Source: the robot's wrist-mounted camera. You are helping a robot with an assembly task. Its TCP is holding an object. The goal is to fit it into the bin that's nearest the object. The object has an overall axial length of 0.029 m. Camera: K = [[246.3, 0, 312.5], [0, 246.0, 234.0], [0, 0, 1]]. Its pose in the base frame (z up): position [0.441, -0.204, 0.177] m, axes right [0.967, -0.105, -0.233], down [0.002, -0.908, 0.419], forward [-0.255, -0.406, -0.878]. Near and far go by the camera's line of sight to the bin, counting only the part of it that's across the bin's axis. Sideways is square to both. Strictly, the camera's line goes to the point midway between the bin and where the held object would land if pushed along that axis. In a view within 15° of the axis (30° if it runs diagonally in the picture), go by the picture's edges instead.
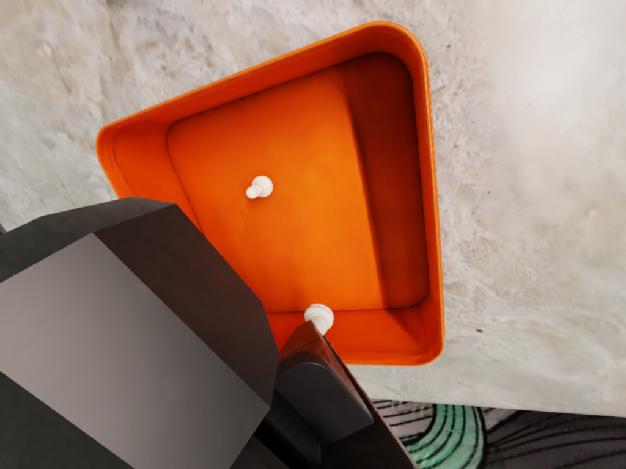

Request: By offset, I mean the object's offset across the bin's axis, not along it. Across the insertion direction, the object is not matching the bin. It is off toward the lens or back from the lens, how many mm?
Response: Back from the lens, 22.6 mm.
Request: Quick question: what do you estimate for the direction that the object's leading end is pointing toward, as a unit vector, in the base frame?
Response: [0.08, 0.05, -1.00]
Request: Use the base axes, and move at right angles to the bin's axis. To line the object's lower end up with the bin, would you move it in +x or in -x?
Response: -x
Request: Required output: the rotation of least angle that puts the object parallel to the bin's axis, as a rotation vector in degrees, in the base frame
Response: [-3, 4, 0]
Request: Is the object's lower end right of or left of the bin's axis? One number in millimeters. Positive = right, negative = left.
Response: 42.9
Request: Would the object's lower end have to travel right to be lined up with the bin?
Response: no
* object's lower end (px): x=320, y=313
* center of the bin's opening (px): x=270, y=255
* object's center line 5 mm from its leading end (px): x=318, y=319
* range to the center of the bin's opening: 14.8 cm
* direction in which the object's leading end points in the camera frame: [0.30, -0.47, 0.83]
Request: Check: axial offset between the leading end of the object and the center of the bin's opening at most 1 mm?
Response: yes
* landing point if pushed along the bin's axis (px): x=320, y=312
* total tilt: 5.4°
